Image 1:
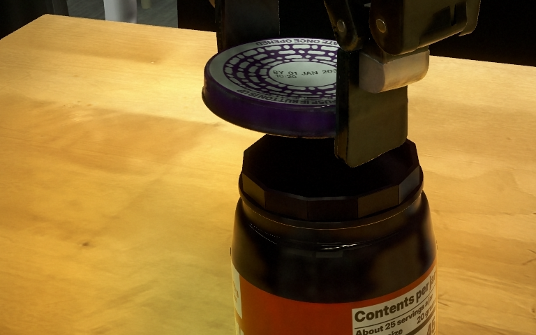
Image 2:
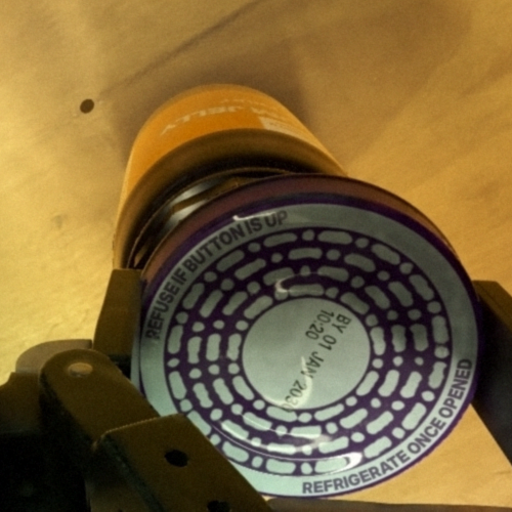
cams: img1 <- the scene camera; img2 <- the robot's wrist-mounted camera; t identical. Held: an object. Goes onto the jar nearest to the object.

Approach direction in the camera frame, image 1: [0.06, 0.89, 0.46]
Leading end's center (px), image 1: x=304, y=97
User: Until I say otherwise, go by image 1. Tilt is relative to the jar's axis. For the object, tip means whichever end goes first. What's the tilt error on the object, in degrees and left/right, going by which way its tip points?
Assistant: 5° left
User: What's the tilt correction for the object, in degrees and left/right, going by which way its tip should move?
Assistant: 5° right
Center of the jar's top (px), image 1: x=329, y=157
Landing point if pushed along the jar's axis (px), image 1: x=307, y=156
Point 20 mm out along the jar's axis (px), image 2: x=271, y=352
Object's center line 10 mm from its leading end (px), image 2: x=307, y=360
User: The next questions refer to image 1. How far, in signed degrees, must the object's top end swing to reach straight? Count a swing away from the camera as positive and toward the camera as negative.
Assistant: -2°
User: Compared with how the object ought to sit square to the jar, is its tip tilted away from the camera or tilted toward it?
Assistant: Toward it
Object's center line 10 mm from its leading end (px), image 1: x=306, y=68
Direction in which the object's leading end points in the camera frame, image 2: [0.03, -0.30, 0.95]
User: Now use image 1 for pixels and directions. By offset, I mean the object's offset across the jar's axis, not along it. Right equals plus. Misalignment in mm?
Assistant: -7.3 mm
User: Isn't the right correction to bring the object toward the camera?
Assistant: Yes
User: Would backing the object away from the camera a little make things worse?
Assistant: Yes
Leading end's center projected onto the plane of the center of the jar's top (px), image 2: x=282, y=288
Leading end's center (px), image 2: x=299, y=331
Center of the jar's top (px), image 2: x=259, y=310
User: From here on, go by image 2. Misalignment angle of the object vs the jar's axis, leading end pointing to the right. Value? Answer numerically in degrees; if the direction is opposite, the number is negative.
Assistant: 3
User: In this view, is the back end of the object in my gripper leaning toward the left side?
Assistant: Yes
